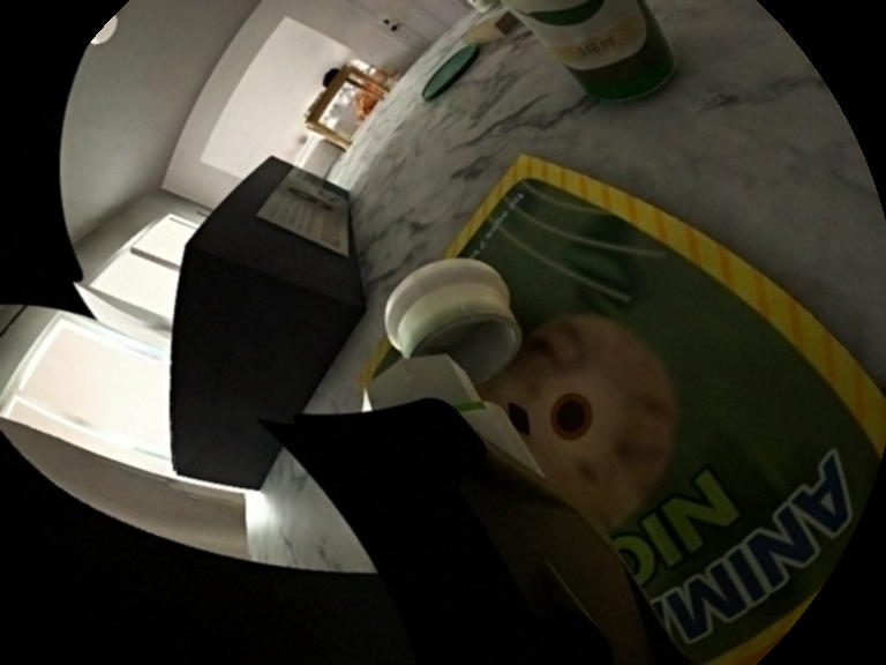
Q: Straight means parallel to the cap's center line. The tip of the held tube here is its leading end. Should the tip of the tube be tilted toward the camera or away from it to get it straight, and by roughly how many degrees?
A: Toward the camera, 3°

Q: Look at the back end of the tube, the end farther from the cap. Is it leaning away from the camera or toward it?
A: Toward it

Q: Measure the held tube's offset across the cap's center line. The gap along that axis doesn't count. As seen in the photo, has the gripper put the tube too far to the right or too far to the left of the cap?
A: It has put it too far to the left.

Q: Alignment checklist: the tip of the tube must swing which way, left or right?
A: right

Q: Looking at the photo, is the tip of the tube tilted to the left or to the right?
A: To the left.

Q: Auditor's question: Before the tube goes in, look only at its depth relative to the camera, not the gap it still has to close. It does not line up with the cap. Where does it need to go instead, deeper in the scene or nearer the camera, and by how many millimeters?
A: Deeper in the scene, 3.9 mm
